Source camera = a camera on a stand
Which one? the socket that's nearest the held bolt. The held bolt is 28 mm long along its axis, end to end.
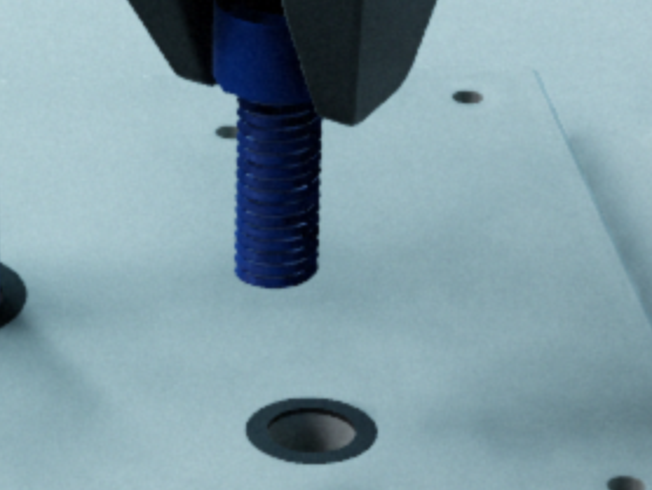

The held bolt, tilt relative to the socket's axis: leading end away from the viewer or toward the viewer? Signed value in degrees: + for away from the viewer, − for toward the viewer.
0
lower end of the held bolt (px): (276, 269)
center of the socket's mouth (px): (311, 430)
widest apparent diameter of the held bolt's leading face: 84 px
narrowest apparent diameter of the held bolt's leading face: 39 px
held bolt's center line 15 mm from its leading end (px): (279, 128)
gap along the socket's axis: 18.2 mm
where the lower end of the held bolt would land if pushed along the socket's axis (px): (272, 432)
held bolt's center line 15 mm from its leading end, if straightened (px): (279, 128)
